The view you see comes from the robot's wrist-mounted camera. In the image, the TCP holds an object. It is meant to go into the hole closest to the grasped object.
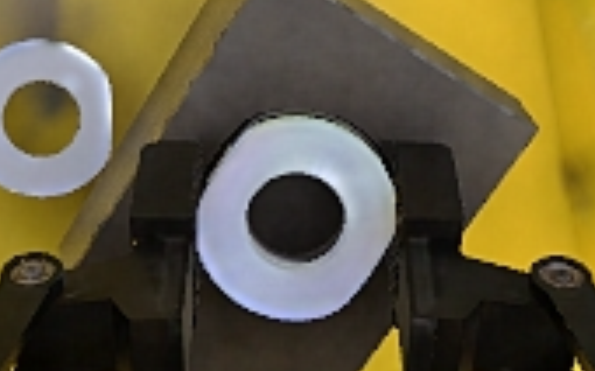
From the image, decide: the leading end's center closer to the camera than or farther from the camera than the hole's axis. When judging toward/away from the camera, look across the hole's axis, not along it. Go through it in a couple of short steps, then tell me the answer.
Leading end at (295, 206), hole at (294, 211)
Gap along the axis ≈ 3.5 mm
Pushed straight in, it lands at (294, 197)
Its miss has a component of 13.9 px closer to the camera
Scale that way ≈ 6.59 px/mm
Offset = 13.9 / 6.59 = 2.1 mm
Answer: closer

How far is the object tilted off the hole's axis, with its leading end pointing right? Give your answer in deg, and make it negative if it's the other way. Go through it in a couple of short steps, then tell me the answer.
Leading end at (295, 206)
10 mm back along its center line: (296, 222)
If it were straight, that would be at (297, 232)
The difference has a component of 0.8 px left
At about 7.58 px/mm, that's 0.8 / 7.58 = 0.1 mm
Its tail end leans asin(0.1 / 10) = 1° that way, so its leading end points right
Answer: 1

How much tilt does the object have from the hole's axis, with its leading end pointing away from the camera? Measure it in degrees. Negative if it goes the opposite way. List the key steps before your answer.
Leading end at (295, 206)
10 mm back along its center line: (296, 222)
If it were straight, that would be at (297, 232)
The difference has a component of 9.9 px closer to the camera
At about 7.05 px/mm, that's 9.9 / 7.05 = 1.4 mm
Its tail end leans asin(1.4 / 10) = 8° that way, so its leading end points farther from the camera
Answer: 8

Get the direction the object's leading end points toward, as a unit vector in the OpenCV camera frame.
[0.00, -0.22, 0.98]

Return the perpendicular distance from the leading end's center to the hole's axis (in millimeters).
2.1 mm
